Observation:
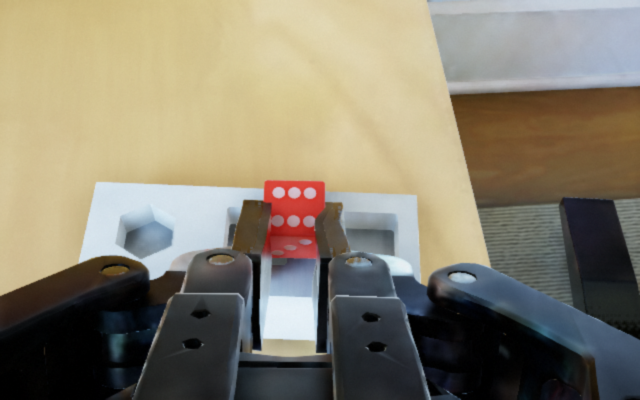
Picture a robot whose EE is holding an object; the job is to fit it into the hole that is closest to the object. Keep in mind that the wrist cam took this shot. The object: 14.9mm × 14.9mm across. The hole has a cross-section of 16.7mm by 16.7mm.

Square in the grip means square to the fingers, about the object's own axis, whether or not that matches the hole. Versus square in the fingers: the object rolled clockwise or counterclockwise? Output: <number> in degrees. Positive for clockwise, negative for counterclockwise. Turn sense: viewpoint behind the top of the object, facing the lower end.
0

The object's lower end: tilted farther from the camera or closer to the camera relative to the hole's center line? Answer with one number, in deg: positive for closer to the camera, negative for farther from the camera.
-5

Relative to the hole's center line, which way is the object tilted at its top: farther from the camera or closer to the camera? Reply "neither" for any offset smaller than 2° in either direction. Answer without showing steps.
Closer

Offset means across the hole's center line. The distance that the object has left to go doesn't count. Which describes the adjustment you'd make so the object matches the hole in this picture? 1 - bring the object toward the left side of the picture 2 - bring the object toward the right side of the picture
1

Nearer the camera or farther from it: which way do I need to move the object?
Farther from it.

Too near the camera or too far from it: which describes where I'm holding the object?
Too near the camera.

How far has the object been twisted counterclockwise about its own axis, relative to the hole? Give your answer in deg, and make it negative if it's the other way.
+1

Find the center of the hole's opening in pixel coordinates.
(256, 235)

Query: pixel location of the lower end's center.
(294, 232)

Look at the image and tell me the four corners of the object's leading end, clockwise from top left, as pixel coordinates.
(266, 205), (323, 206), (323, 259), (264, 258)

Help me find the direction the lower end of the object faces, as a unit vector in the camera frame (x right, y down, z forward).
[-0.02, 0.45, 0.89]

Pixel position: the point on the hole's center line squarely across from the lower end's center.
(255, 228)

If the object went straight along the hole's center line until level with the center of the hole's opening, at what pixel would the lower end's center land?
(294, 239)

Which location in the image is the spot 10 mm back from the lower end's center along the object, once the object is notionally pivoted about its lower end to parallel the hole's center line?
(294, 212)
